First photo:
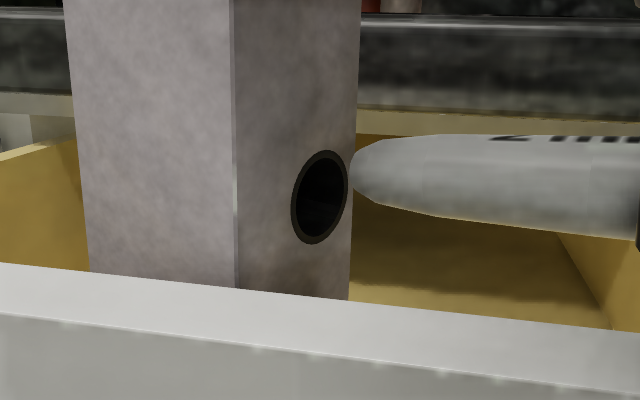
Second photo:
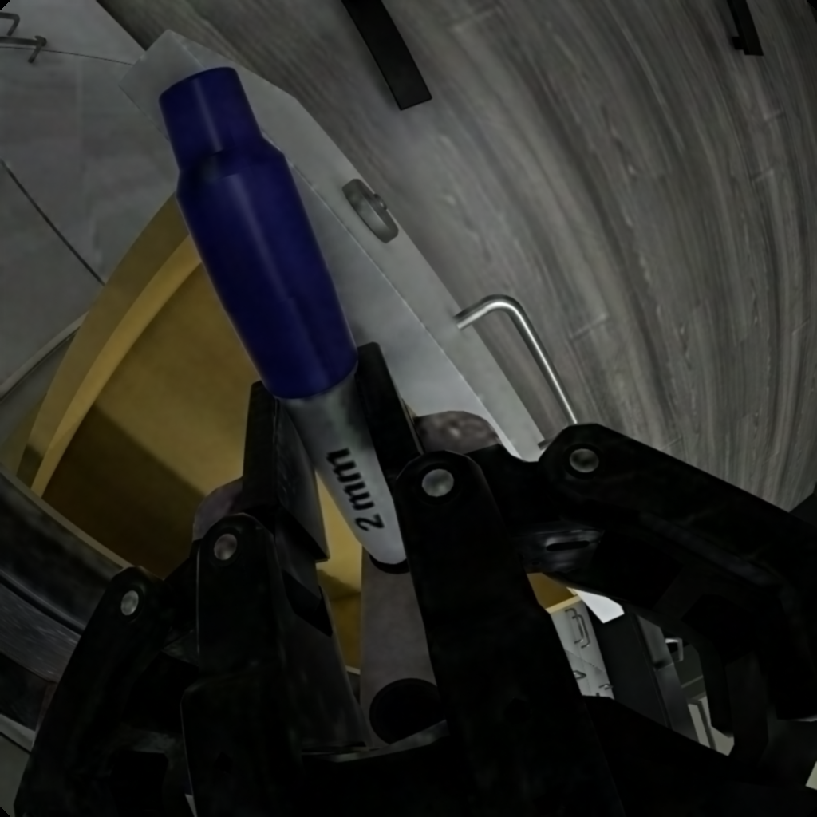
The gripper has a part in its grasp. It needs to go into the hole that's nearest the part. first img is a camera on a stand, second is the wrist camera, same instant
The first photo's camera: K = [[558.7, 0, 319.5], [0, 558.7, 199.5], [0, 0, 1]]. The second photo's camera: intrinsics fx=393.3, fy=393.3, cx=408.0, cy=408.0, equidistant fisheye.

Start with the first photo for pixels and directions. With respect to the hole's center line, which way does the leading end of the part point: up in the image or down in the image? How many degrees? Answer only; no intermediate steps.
down, 5.7°
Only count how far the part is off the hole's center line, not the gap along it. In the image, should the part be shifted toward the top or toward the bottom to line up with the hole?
Toward the bottom
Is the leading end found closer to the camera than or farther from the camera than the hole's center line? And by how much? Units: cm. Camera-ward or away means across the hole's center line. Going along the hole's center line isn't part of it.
closer, 0.3 cm
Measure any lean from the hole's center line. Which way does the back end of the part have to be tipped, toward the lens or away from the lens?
Away from the lens
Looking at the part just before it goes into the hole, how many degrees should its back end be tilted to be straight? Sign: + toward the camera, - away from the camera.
-1.7°
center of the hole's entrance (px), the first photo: (321, 197)
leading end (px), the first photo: (359, 170)
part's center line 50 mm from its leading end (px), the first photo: (587, 185)
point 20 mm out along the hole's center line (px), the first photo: (390, 213)
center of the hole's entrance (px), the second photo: (400, 547)
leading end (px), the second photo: (394, 551)
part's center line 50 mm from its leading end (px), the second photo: (353, 467)
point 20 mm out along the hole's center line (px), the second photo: (388, 517)
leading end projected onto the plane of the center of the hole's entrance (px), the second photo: (401, 566)
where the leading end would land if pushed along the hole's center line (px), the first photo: (321, 163)
